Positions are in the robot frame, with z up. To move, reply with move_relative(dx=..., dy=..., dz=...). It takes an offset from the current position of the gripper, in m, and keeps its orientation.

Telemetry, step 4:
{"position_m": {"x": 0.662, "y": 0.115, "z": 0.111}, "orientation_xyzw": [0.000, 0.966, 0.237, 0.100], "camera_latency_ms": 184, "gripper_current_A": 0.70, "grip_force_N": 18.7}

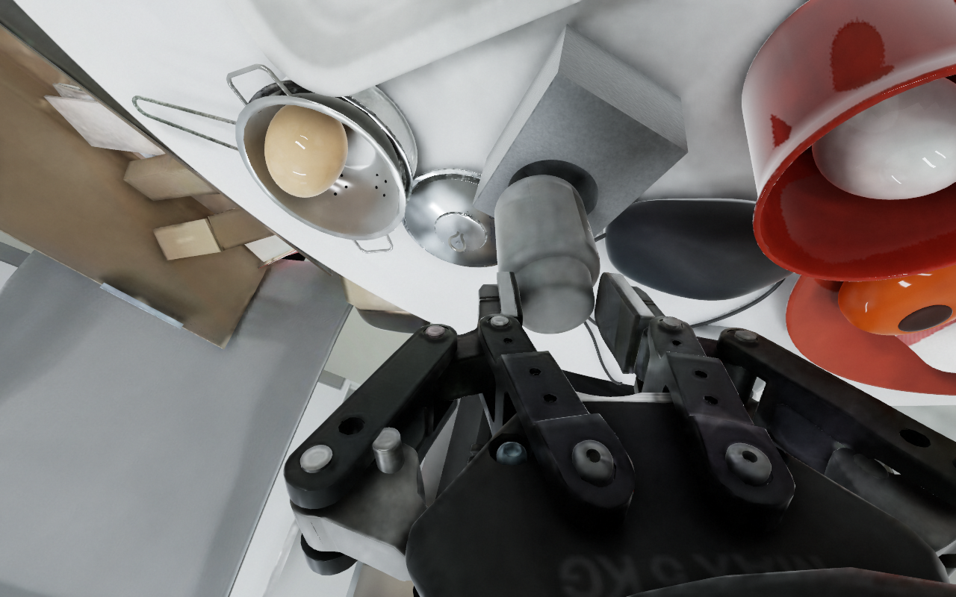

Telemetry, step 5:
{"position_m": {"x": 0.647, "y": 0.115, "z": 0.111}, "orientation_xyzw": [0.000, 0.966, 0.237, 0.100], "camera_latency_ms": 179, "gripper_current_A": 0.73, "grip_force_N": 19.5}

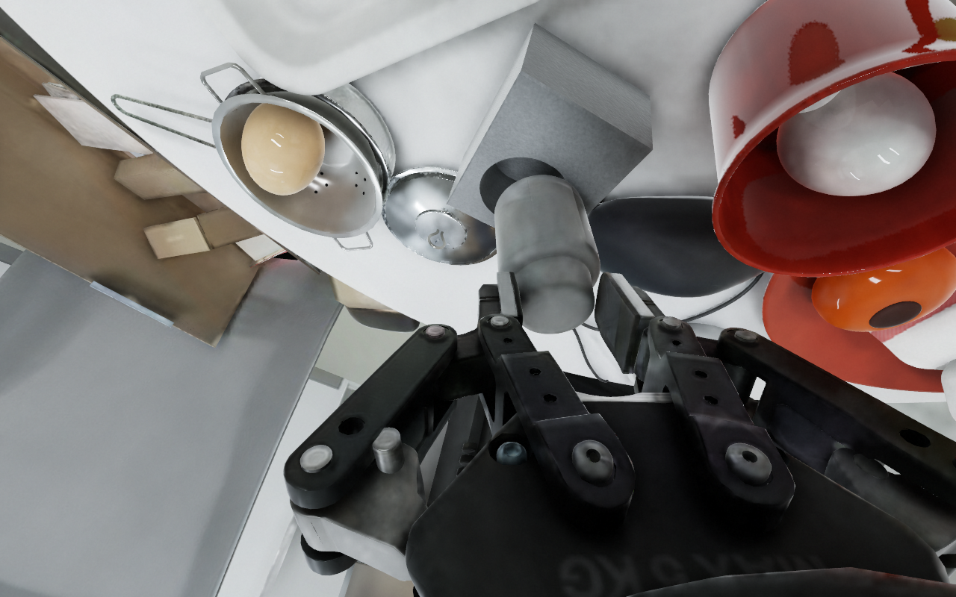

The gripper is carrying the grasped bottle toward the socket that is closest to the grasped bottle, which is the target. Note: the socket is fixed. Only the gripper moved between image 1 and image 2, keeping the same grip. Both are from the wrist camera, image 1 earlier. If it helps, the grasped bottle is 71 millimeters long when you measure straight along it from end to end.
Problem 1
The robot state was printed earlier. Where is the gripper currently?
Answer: {"x": 0.647, "y": 0.115, "z": 0.111}

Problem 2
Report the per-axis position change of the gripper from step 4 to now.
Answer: {"x": -0.015, "y": 0.000, "z": 0.000}
